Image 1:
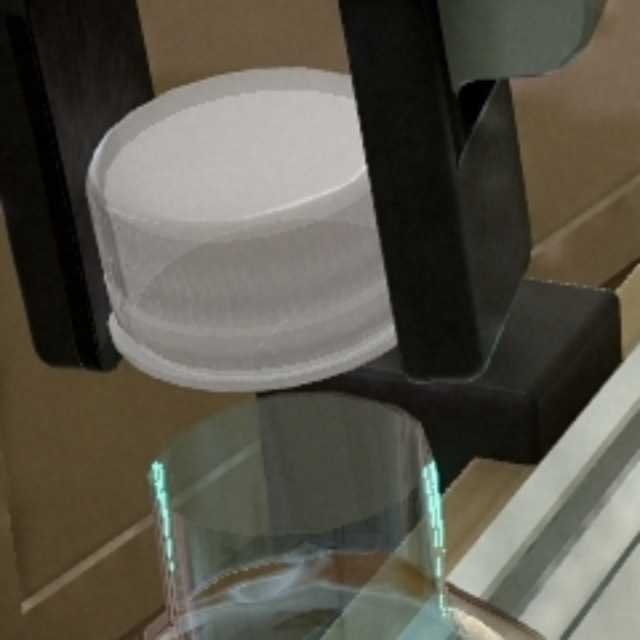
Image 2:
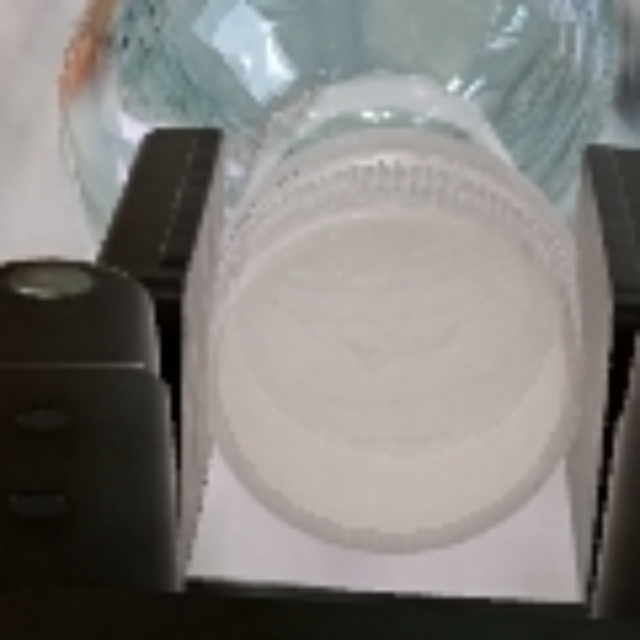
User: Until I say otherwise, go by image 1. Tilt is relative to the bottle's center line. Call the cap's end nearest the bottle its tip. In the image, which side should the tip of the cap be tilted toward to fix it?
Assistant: Left
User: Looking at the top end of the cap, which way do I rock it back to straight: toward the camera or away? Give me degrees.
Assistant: Away from the camera, 5°
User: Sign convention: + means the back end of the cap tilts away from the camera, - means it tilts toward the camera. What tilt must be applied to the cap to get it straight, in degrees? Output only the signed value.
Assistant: +5
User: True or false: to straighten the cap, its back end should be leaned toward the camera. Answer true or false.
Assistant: false
